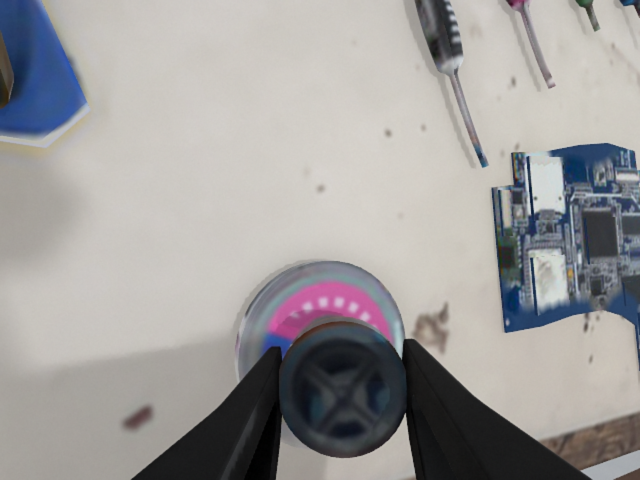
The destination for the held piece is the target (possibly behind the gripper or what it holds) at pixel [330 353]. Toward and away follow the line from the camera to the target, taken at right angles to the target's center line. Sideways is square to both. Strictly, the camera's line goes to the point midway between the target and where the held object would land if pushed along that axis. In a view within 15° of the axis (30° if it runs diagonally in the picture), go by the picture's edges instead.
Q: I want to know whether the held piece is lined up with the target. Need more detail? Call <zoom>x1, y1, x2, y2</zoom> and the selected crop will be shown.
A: <zoom>210, 160, 530, 480</zoom>
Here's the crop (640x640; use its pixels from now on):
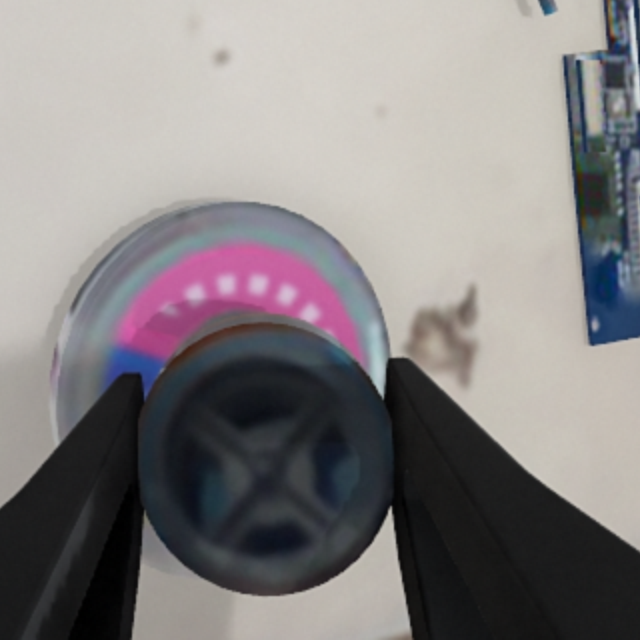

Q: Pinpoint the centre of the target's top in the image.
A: (240, 387)

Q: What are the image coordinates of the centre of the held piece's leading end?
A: (263, 438)

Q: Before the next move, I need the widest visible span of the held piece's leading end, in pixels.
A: 253 px

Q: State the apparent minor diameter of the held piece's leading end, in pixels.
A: 241 px

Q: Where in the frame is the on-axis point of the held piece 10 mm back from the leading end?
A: (264, 460)

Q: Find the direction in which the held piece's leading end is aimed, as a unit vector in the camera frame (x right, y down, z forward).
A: [0.04, 0.04, 1.00]

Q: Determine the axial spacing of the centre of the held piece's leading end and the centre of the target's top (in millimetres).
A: 8.1 mm

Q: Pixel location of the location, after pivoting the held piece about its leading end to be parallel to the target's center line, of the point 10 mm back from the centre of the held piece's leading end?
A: (294, 458)

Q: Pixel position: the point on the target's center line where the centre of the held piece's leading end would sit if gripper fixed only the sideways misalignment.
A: (261, 399)

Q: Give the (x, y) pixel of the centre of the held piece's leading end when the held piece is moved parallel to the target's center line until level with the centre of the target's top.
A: (242, 423)

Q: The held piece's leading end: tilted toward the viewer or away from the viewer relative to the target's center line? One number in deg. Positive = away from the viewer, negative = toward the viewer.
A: 20

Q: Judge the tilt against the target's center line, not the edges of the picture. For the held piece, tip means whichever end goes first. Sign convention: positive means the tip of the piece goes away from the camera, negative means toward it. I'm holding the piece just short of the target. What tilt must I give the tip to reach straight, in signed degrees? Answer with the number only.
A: -20

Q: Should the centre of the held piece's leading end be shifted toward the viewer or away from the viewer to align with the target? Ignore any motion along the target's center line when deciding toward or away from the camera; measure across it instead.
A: Toward

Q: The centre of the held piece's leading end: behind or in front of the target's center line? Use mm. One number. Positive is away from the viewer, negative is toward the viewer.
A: 3.2

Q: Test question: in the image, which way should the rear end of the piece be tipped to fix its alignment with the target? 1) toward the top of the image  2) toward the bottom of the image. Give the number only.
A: 1

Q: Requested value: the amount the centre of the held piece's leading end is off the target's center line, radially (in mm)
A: 5.6 mm
